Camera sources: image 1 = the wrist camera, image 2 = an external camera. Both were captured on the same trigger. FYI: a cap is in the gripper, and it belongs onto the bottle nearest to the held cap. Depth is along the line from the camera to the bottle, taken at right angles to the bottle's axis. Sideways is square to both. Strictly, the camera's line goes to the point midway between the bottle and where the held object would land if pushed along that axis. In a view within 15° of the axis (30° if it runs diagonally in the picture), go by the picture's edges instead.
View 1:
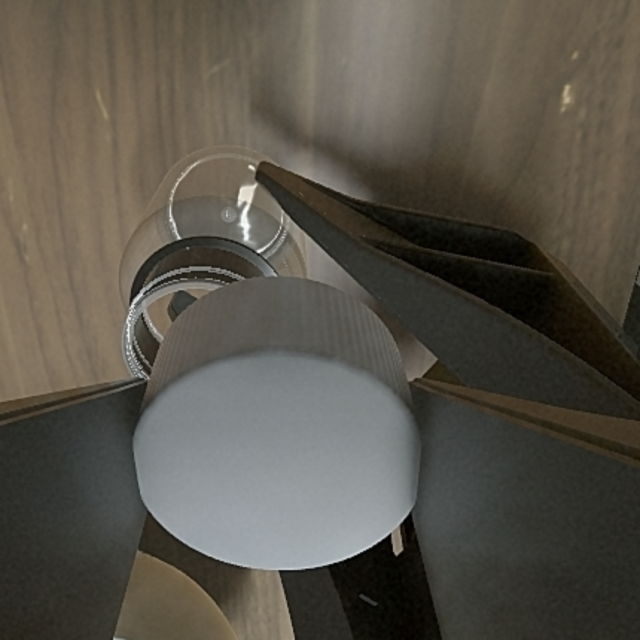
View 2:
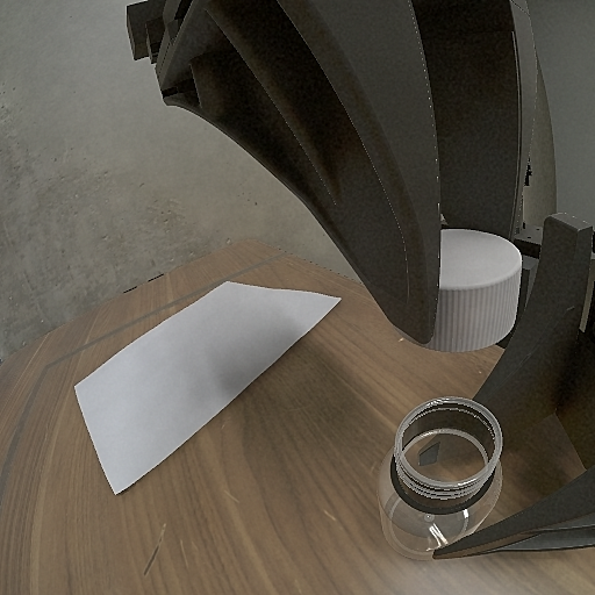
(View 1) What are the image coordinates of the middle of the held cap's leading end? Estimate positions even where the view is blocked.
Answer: [283, 384]
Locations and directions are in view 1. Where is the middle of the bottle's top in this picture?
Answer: [200, 351]
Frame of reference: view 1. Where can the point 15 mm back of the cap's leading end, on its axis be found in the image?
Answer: [283, 458]
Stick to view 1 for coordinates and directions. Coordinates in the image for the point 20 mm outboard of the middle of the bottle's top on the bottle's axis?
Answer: [186, 418]
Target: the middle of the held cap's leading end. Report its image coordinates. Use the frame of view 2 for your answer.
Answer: [455, 310]
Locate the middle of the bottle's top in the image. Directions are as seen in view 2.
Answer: [450, 437]
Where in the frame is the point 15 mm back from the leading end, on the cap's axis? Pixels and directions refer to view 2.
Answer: [455, 261]
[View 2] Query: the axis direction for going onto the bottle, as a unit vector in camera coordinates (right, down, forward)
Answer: [0.25, 0.86, 0.44]
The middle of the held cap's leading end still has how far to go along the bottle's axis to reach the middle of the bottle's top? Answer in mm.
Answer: 29.1 mm
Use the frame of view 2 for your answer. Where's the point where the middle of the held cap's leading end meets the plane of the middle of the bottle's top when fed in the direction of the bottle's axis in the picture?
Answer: [450, 382]
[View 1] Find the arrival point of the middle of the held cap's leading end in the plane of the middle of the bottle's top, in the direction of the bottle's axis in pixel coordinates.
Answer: [282, 289]
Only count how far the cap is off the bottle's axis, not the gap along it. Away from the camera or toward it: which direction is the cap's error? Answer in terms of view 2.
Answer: Away from the camera.
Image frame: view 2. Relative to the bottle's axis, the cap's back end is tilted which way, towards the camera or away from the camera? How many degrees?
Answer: towards, 0.4°
